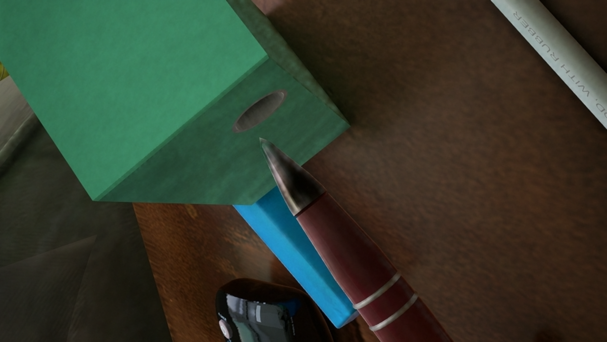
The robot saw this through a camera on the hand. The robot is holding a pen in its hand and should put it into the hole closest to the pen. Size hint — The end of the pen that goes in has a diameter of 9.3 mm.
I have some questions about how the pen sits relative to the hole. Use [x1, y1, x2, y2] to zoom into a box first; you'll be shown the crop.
[180, 60, 390, 270]
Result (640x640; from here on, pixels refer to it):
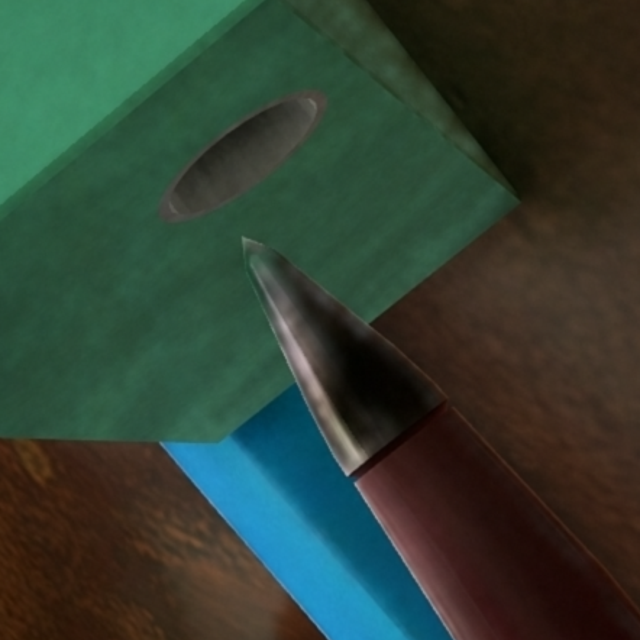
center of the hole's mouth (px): (243, 157)
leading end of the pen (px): (241, 236)
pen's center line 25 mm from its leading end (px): (480, 544)
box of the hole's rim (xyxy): [168, 98, 317, 214]
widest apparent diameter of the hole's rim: 181 px
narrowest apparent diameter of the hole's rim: 55 px
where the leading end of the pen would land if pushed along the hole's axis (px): (191, 168)

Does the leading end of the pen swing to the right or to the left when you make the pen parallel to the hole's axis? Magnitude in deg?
right, 1 degree

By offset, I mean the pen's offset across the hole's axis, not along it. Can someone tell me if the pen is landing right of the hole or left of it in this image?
It's landing left of it.

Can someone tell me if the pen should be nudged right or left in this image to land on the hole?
It should be nudged right.

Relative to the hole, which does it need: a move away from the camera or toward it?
away

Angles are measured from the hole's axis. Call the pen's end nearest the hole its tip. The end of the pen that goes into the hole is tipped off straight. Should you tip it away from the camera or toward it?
away
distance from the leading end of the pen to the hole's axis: 0.0057 m
